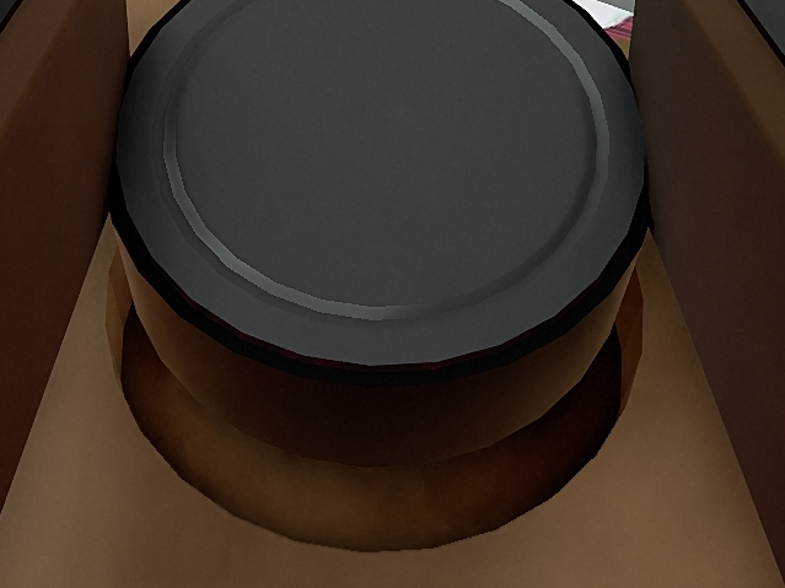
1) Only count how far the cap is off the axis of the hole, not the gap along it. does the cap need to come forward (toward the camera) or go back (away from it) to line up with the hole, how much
forward, 2 mm
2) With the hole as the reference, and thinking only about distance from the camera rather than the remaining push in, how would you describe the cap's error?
Further from the camera than the target
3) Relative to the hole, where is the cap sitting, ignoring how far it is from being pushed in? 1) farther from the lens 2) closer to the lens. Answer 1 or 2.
1
